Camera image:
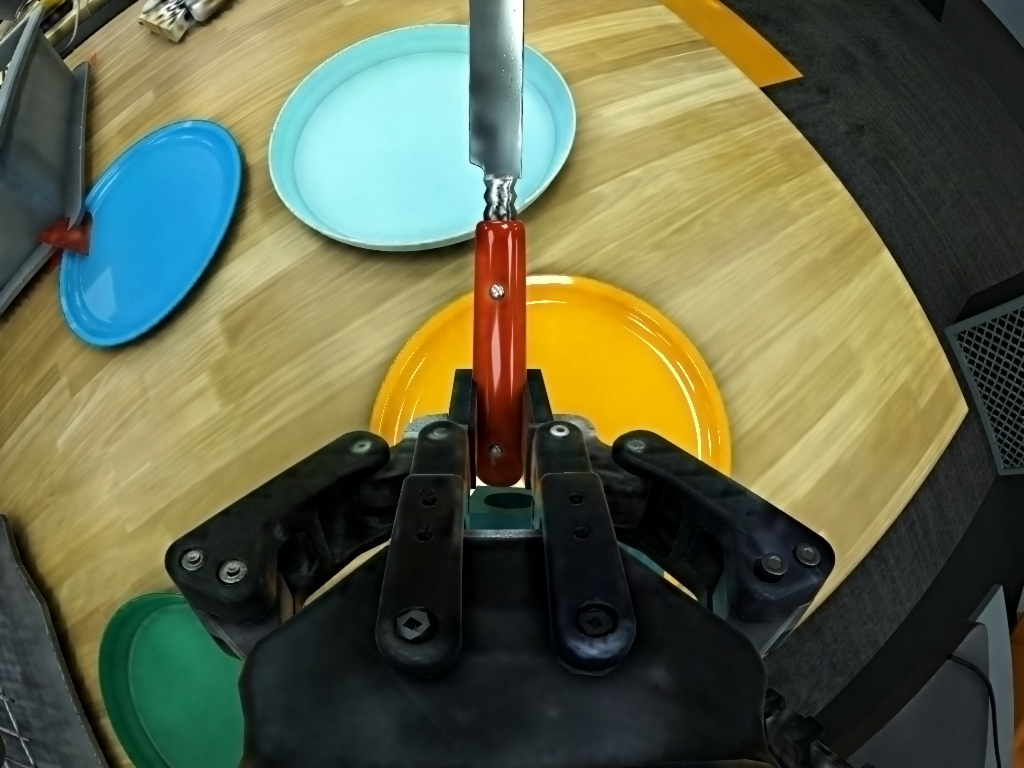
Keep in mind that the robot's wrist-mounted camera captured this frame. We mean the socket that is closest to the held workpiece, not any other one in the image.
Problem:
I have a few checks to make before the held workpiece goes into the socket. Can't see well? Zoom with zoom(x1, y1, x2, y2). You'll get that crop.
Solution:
zoom(380, 350, 590, 560)
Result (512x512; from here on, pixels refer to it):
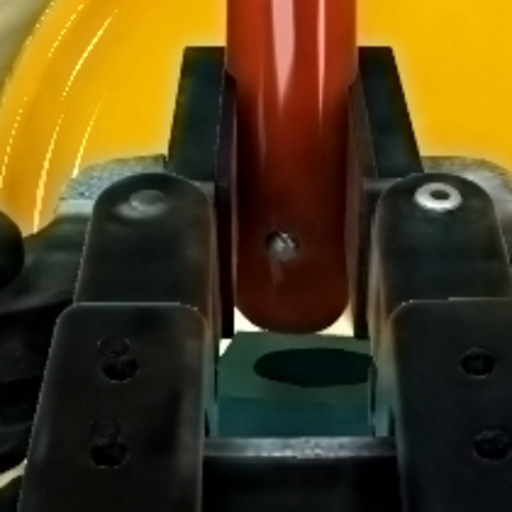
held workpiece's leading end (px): (291, 327)
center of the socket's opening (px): (319, 366)
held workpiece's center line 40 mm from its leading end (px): (290, 60)
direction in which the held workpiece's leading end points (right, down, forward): [-0.01, 0.94, 0.35]
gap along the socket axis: 6.0 mm
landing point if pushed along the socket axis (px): (291, 366)
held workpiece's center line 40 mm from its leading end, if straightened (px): (288, 45)
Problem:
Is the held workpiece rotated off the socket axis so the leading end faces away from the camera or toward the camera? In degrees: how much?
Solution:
away, 13°
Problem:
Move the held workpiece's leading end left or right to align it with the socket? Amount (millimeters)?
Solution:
right, 3.9 mm
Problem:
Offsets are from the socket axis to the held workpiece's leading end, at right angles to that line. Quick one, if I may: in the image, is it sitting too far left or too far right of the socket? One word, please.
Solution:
left
